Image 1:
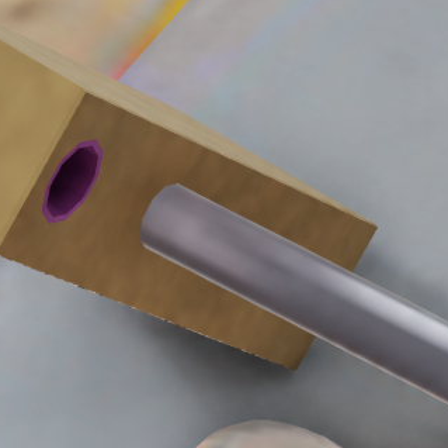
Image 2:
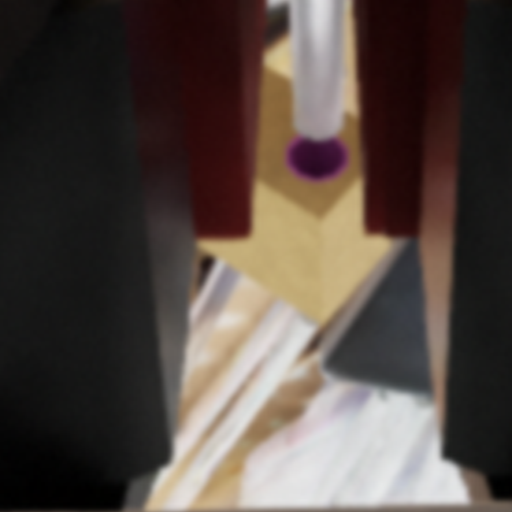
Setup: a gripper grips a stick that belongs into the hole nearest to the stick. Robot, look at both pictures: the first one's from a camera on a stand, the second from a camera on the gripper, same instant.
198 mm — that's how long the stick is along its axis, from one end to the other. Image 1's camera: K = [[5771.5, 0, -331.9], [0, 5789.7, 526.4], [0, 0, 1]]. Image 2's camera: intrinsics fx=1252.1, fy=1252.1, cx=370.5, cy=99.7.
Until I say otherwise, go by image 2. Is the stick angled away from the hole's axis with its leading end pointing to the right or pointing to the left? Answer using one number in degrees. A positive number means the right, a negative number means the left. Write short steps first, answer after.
Leading end at (318, 120)
20 mm back along its center line: (317, 28)
If it were straight, that would be at (317, 20)
The difference has a component of 0.1 px to the right
At about 7.9 px/mm, that's 0.1 / 7.9 = 0.0 mm
Its rear end leans asin(0.0 / 20) = 0° that way
So: 0
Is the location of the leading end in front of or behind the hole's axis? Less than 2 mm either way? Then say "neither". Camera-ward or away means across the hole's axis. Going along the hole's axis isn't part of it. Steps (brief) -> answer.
Image 2: leading end at (318, 120), hole at (317, 156)
Image 1: leading end at (160, 215), hole at (72, 181)
Let g be the gap along the axis, d the offset away from image 2's camera, and s the offset to the right in image 2
s ≈ 0.3 mm
In image 2 it looks 4.9 mm out along the axis: 0.62 g + 0.79 d = 4.9
In image 1 it looks 9.2 mm out along the axis: 0.9 g + 0.28 d - 0.32 s = 9.2
Solving: g = 11.1 mm, d = -2.5 mm
So: In front
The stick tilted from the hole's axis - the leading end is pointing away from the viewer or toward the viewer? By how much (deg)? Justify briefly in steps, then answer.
If it were straight, the stick would be seen about 40° from end-on
It's seen about 36° from end-on
Its rear end leans 40 - 36 = 4° toward the viewer, so its leading end points away from the viewer
So: Away, 4°
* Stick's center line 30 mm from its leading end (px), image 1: (407, 341)
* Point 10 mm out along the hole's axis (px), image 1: (150, 227)
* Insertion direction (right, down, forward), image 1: [-0.75, -0.49, 0.46]
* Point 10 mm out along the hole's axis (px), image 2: (316, 112)
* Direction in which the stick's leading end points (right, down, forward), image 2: [-0.03, 0.60, 0.80]
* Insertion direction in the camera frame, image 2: [-0.02, 0.65, 0.76]
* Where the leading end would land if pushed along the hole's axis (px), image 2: (319, 168)
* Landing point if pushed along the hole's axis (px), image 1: (74, 164)
